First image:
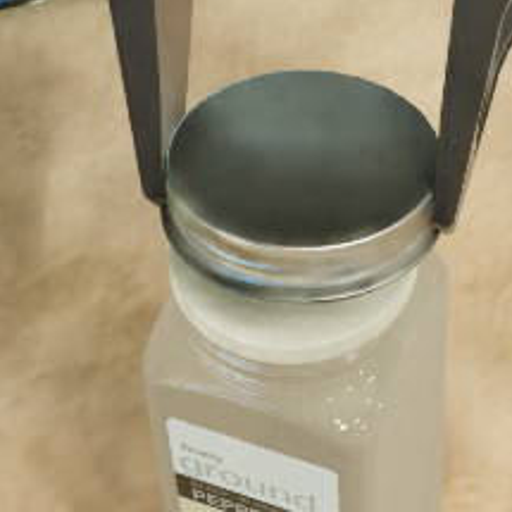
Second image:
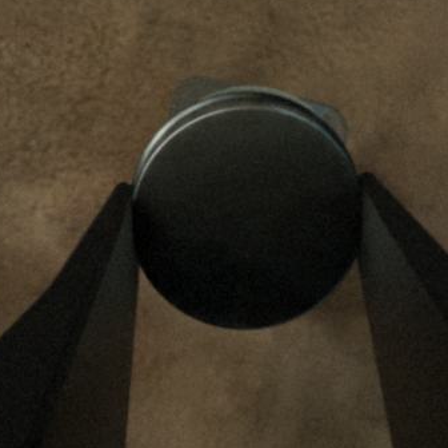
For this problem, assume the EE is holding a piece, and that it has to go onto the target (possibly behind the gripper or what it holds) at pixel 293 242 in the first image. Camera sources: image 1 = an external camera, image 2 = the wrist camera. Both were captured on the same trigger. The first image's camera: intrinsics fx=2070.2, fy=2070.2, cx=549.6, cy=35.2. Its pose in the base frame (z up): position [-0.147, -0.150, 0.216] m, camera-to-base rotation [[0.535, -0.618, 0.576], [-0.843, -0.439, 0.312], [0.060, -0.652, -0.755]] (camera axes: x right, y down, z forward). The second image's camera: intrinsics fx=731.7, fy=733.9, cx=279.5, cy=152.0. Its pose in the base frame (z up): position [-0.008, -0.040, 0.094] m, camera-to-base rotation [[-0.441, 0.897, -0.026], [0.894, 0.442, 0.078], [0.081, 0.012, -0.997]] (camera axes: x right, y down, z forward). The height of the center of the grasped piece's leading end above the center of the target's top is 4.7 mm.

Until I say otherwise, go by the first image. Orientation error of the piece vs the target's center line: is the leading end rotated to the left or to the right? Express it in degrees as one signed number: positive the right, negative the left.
-2
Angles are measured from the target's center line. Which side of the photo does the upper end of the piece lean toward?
The right.
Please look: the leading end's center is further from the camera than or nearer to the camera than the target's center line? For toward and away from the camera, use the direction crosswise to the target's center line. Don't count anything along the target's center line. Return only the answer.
Further
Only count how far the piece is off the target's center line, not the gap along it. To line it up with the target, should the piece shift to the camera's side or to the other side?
the camera's side
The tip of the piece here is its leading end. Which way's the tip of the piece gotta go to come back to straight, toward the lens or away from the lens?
Away
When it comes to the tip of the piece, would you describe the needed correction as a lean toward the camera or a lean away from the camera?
Away
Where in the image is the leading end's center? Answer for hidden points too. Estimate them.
(304, 205)
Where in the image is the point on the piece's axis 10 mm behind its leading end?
(304, 156)
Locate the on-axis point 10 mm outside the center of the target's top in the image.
(291, 204)
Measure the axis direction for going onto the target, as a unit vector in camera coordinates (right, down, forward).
[-0.06, 0.65, 0.76]
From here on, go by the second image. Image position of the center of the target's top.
(251, 183)
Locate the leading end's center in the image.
(246, 205)
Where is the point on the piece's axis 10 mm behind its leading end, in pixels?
(248, 221)
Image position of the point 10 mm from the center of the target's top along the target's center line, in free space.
(253, 186)
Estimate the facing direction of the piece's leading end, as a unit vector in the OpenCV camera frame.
[-0.08, -0.21, 0.97]
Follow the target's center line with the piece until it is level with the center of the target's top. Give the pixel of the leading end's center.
(245, 203)
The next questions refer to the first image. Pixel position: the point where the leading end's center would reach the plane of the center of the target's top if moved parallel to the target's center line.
(305, 223)
